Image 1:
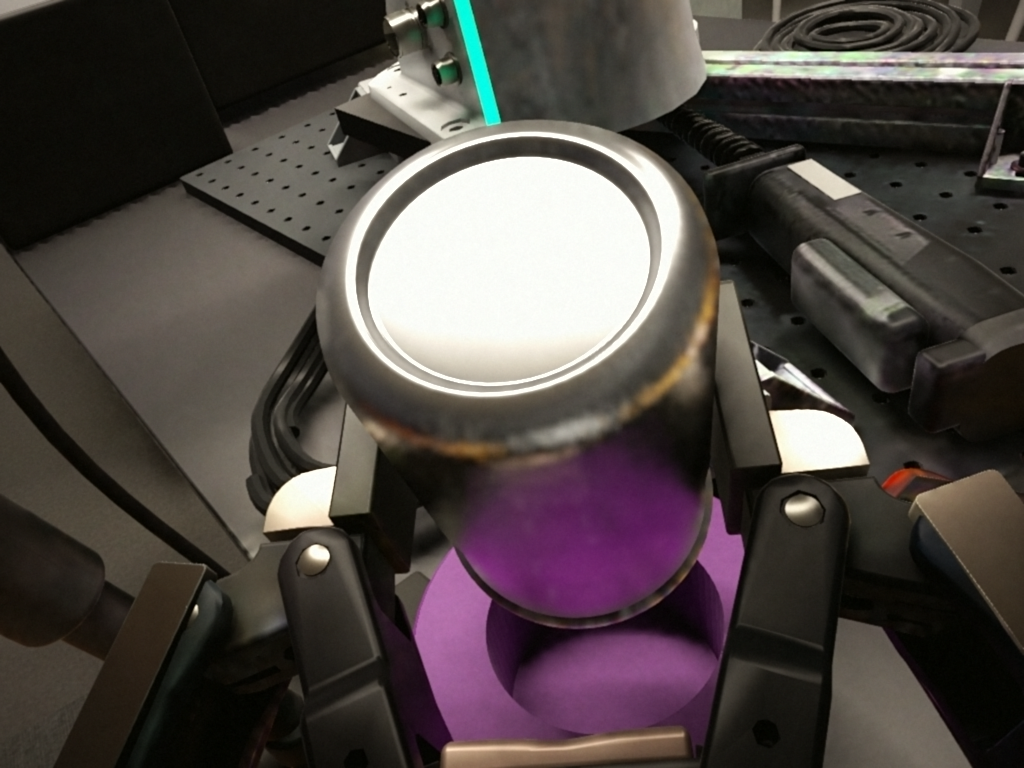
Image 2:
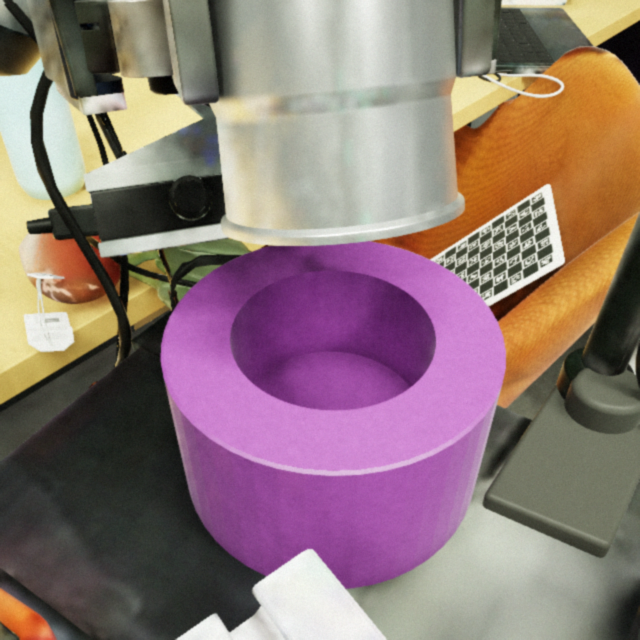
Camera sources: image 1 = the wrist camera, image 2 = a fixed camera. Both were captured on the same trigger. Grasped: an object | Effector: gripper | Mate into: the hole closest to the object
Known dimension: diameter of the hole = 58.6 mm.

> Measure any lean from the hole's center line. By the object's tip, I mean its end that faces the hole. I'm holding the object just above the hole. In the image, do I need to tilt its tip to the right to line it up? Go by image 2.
No

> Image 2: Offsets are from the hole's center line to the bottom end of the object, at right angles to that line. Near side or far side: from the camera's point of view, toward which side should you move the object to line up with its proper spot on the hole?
Far side

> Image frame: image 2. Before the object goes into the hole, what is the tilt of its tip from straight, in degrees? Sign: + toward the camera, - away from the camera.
+20°

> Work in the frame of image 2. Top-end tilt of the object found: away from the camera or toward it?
The top end is tilted 20° away from the camera.

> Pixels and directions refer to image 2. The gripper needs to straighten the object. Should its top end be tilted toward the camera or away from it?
toward

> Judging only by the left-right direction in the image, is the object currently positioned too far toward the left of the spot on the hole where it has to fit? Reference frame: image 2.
No

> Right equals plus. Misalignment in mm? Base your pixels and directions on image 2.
1.7 mm

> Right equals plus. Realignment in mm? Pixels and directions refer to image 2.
-1.7 mm
